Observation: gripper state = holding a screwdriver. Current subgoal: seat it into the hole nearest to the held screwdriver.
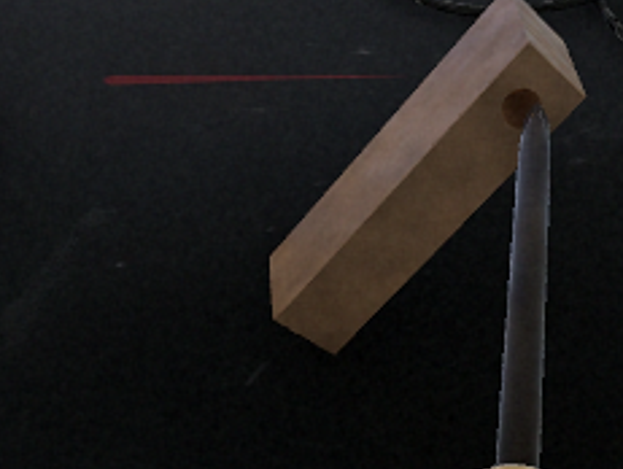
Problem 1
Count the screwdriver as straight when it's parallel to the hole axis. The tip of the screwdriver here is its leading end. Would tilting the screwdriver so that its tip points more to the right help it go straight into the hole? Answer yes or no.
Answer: no
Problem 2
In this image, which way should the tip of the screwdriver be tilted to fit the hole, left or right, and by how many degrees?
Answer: Left, 11.5 degrees
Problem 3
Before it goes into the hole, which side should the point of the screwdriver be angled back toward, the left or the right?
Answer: It should be angled back toward the left.
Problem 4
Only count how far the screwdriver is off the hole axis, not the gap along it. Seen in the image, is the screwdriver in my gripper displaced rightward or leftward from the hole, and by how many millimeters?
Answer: Rightward, 3.1 mm
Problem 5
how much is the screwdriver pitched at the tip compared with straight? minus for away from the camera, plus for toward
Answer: -4.1°
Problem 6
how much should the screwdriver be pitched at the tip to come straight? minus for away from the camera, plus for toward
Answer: +4.1°
